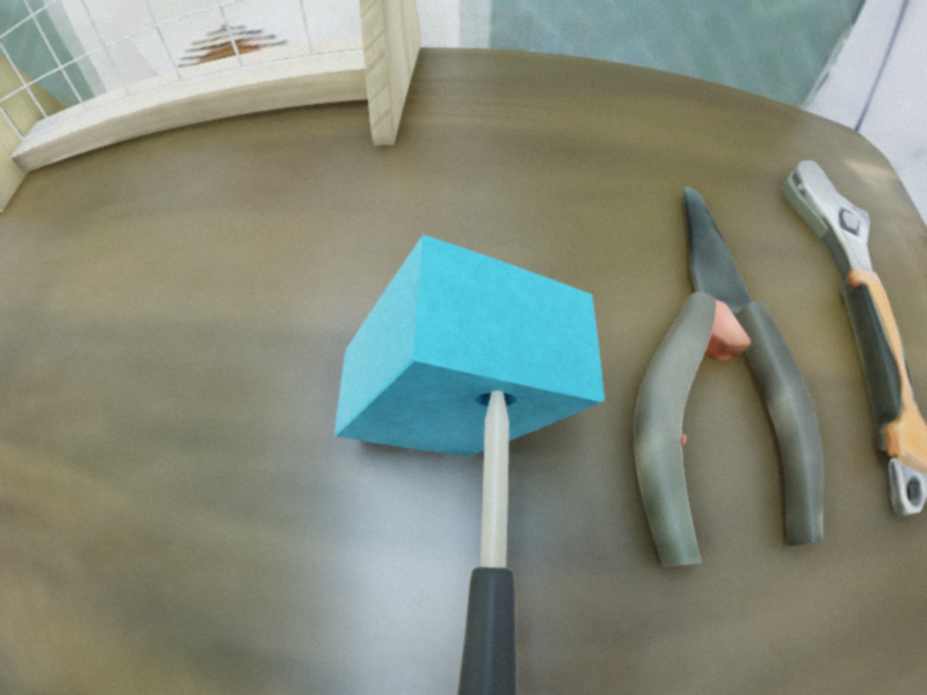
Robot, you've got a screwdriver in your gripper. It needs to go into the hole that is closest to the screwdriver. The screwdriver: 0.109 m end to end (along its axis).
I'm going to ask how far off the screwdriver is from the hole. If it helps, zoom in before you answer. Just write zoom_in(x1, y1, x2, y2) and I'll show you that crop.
zoom_in(360, 330, 570, 540)
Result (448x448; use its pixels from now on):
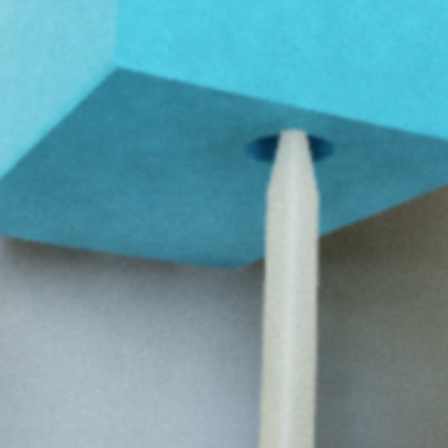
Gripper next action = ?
Move the screwdriver 6.6 mm away from the viewer. Then push it straight in.
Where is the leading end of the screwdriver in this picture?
(293, 133)
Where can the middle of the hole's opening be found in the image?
(289, 149)
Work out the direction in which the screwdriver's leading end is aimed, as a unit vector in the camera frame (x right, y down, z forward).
[0.04, -0.91, 0.41]
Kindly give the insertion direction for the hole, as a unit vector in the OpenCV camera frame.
[0.02, -0.90, 0.44]
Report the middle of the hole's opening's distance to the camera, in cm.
9.8 cm
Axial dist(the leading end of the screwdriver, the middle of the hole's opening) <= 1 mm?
yes
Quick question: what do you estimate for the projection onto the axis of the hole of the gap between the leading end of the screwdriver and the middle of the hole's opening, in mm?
0.7 mm
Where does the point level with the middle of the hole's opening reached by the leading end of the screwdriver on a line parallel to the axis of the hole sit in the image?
(293, 126)
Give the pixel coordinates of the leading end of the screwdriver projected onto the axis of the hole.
(290, 156)
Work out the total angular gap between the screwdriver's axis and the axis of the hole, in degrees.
2.1°
